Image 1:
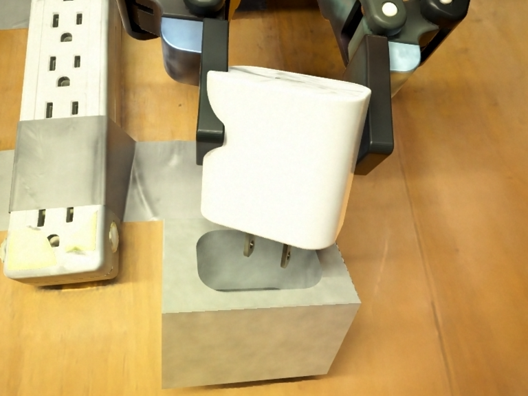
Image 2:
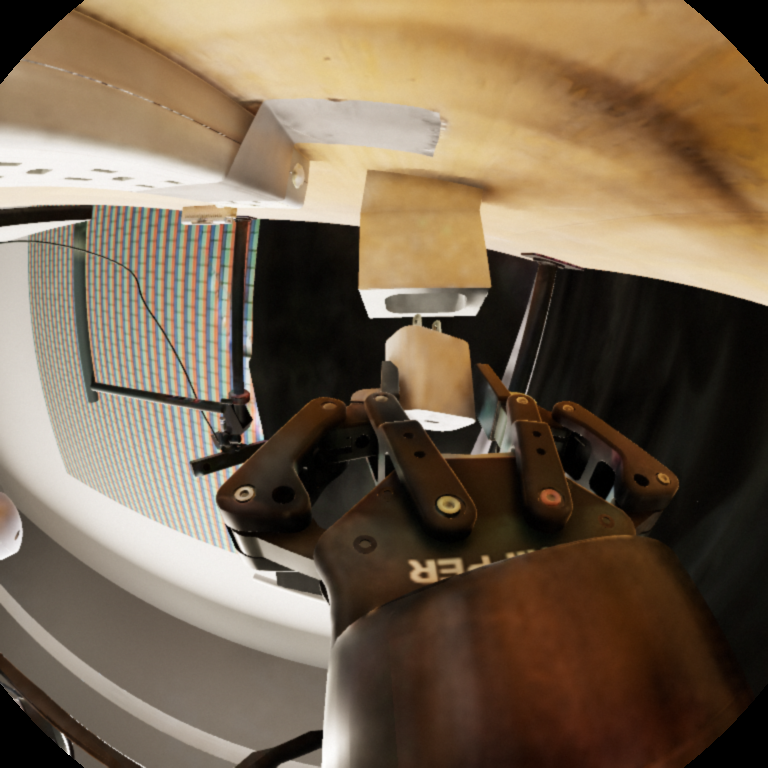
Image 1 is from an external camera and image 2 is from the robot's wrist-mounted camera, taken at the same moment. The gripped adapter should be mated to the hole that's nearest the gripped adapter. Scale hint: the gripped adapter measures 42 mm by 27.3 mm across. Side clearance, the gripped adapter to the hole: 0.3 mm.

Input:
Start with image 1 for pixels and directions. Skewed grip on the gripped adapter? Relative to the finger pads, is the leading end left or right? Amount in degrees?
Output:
Right, 0.2 degrees
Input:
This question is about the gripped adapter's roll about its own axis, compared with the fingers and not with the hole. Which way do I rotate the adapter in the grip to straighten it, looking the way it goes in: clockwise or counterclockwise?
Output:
counterclockwise
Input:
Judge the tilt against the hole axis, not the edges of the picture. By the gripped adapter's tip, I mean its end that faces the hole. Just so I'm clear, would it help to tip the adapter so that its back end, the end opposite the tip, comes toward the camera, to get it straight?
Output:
Yes
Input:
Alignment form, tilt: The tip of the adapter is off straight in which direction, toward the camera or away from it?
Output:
The tip is off straight by 12.9° toward the camera.
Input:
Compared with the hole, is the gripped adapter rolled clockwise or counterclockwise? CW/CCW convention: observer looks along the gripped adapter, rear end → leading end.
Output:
Clockwise
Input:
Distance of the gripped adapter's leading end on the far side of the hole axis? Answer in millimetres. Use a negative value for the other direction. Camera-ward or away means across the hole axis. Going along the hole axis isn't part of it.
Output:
-5.9
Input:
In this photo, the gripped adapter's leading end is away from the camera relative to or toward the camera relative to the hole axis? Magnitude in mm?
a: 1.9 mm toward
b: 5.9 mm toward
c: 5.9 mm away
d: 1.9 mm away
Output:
b
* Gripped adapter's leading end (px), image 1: (266, 260)
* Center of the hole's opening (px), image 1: (259, 257)
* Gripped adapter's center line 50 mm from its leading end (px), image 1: (286, 108)
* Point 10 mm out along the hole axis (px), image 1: (263, 237)
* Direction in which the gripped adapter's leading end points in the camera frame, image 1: [-0.11, 0.90, 0.43]
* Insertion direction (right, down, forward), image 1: [-0.15, 0.77, 0.62]
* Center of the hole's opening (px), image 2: (425, 303)
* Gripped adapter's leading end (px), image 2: (426, 318)
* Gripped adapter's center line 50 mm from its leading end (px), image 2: (430, 406)
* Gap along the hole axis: 6.0 mm
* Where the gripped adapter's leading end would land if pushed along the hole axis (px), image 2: (426, 308)
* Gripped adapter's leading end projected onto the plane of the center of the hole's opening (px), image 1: (263, 272)
